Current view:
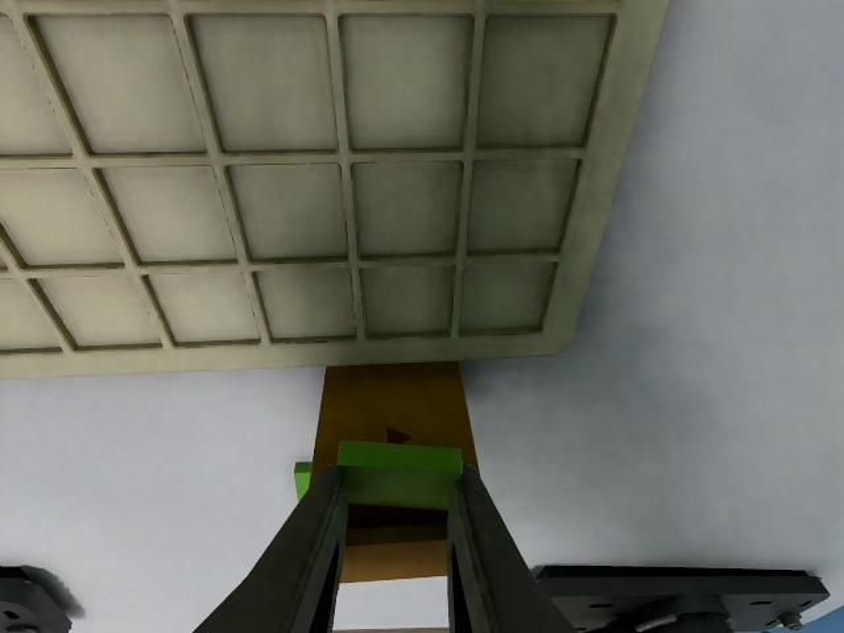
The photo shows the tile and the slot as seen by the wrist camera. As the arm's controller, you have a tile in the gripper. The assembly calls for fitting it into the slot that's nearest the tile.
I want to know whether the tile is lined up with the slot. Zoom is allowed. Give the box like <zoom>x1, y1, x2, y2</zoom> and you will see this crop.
<zoom>290, 350, 540, 600</zoom>
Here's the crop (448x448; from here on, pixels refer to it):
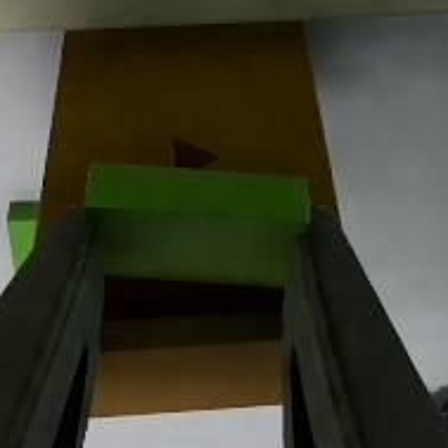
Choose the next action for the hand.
Swing the tile's tail end 13 degrees farther from the camera, pivoting on its leading end. Twist it 6 degrees counterclockwise, as seen from its tail end. Then slide it straight in.
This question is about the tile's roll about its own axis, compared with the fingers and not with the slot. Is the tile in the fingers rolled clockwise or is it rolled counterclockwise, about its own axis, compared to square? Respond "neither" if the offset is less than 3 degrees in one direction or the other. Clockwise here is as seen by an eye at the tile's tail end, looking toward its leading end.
neither
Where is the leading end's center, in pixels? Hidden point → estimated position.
(194, 261)
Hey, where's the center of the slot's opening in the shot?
(191, 278)
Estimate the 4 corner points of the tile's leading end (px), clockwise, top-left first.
(106, 235), (286, 248), (285, 288), (99, 275)
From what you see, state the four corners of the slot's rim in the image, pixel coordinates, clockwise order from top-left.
(85, 250), (293, 237), (303, 307), (79, 322)
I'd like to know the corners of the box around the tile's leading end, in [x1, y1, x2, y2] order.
[99, 235, 286, 288]
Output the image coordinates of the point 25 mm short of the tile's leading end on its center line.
(197, 191)
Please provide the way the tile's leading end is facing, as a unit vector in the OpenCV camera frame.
[-0.06, 0.63, 0.77]
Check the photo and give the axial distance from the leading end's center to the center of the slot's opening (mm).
4.5 mm
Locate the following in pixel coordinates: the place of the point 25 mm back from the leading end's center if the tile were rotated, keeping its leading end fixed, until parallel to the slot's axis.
(187, 149)
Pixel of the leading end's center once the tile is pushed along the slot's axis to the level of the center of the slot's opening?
(195, 278)
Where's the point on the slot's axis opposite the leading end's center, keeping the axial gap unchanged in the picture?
(190, 260)
